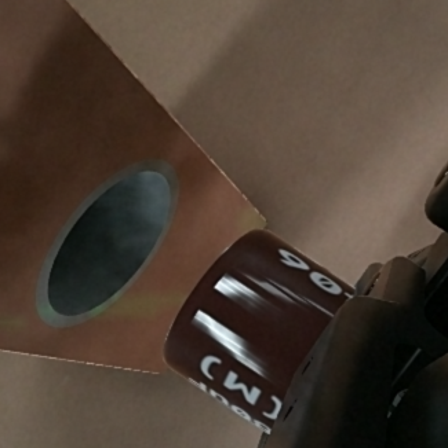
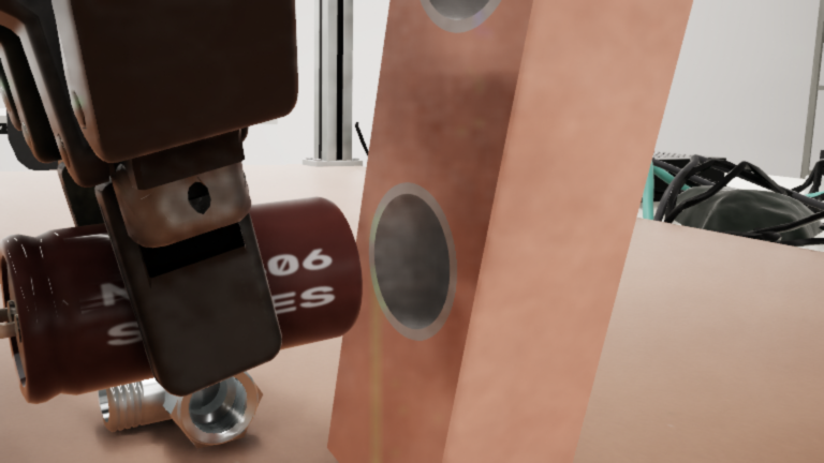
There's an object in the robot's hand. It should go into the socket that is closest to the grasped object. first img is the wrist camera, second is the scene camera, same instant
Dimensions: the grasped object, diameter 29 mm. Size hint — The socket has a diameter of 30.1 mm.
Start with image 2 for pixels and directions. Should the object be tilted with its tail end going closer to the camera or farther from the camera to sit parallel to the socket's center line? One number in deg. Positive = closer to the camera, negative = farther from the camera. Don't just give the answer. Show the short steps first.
If it were straight, the object would be seen about 62° from end-on
It's seen about 65° from end-on
Its tail end leans 65 - 62 = 3° farther from the camera, so its leading end points closer to the camera
Answer: 3
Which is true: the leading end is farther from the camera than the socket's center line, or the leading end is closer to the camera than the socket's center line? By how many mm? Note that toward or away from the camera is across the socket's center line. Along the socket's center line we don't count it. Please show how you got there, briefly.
Image 2: leading end at [331, 265], socket at [409, 261]
Image 1: leading end at [213, 293], socket at [113, 244]
Let g be the gap along the axis, d the offset away from image 2's camera, and s the offset downward in image 2
s ≈ -0.8 mm
In image 2 it looks 15.9 mm out along the axis: 0.84 g + 0.55 d = 15.9
In image 1 it looks -2.2 mm across the axis (down is positive): 0.88 d - 0.48 s = -2.2
Solving: g = 20.9 mm, d = -2.9 mm
Answer: 2.9 mm closer
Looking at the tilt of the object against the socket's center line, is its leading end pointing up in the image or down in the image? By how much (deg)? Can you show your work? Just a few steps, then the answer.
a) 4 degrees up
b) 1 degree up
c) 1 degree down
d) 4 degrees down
Leading end at [331, 265]
50 mm back along its center line: [74, 310]
If it were straight, that would be at [75, 291]
The difference has a component of 18.7 px down in the image
At about 5.77 px/mm, that's 18.7 / 5.77 = 3.2 mm
Its tail end leans asin(3.2 / 50) = 4° that way, so its leading end points up in the image
Answer: a
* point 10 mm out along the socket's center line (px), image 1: [159, 273]
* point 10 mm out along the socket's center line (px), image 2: [370, 265]
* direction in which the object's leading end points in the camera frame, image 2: [0.85, -0.14, 0.51]
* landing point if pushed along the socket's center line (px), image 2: [416, 257]
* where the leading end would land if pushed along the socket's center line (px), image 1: [116, 231]
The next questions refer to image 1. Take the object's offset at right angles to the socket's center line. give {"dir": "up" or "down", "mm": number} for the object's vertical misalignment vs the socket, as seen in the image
{"dir": "up", "mm": 2.2}
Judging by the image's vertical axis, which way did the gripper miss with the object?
Up
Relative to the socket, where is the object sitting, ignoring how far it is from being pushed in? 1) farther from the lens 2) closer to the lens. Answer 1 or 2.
2
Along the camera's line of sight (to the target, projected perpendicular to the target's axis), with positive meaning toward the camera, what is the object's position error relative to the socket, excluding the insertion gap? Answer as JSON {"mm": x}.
{"mm": 2.1}
